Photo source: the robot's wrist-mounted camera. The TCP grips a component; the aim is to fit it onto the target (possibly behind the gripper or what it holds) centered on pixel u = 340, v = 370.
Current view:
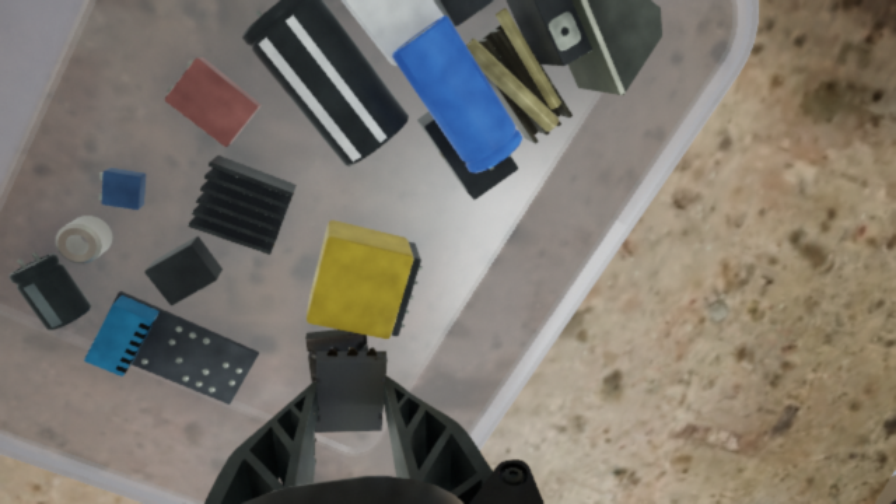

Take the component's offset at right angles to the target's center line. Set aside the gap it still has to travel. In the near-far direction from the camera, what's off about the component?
It's too near the camera.
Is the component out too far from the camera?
No
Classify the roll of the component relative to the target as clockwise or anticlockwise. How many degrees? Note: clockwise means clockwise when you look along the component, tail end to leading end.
8 deg clockwise
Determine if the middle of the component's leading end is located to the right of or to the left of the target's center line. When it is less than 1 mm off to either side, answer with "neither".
right
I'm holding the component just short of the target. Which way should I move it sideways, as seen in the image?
Left.
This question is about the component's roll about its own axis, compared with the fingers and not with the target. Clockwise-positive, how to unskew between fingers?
-6°
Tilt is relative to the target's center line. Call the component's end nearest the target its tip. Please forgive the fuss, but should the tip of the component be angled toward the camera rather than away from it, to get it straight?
No
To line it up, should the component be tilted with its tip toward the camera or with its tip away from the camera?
Tilt it 7° with its tip away from the camera.
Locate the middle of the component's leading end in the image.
(350, 386)
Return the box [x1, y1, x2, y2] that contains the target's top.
[305, 331, 373, 407]
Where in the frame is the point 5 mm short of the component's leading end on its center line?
(350, 397)
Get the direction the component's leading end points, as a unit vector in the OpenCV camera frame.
[-0.16, -0.43, 0.89]
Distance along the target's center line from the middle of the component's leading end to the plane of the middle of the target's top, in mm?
23 mm
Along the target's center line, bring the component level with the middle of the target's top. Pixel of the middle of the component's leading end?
(349, 351)
